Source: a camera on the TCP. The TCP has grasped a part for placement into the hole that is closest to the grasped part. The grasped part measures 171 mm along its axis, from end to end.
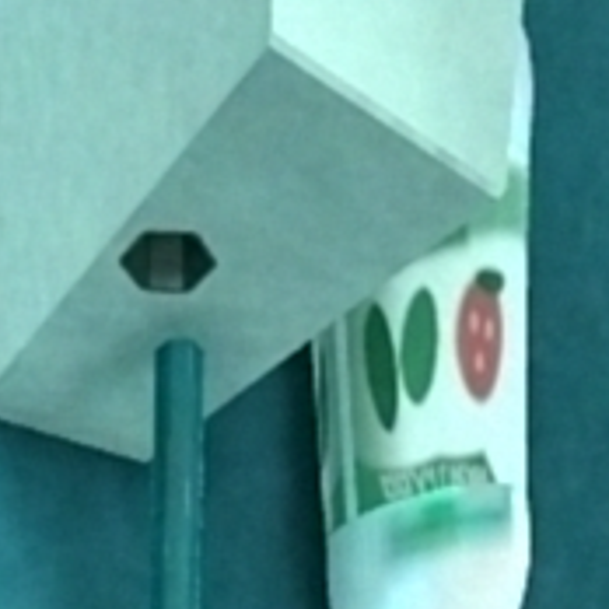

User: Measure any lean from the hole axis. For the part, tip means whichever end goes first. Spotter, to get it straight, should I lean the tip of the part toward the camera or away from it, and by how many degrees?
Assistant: Away from the camera, 2°
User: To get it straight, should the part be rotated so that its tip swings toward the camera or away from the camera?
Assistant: Away from the camera
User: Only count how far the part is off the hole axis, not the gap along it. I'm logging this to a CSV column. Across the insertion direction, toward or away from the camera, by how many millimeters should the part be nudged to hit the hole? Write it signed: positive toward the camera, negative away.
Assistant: 11.6
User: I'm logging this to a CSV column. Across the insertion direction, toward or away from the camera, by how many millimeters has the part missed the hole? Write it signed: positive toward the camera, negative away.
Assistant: -11.6
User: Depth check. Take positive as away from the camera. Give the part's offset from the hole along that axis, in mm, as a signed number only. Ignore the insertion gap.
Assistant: +11.6
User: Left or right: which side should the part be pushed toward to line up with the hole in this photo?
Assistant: left
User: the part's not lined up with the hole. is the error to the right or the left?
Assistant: to the right
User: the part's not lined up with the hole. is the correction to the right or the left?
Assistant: to the left
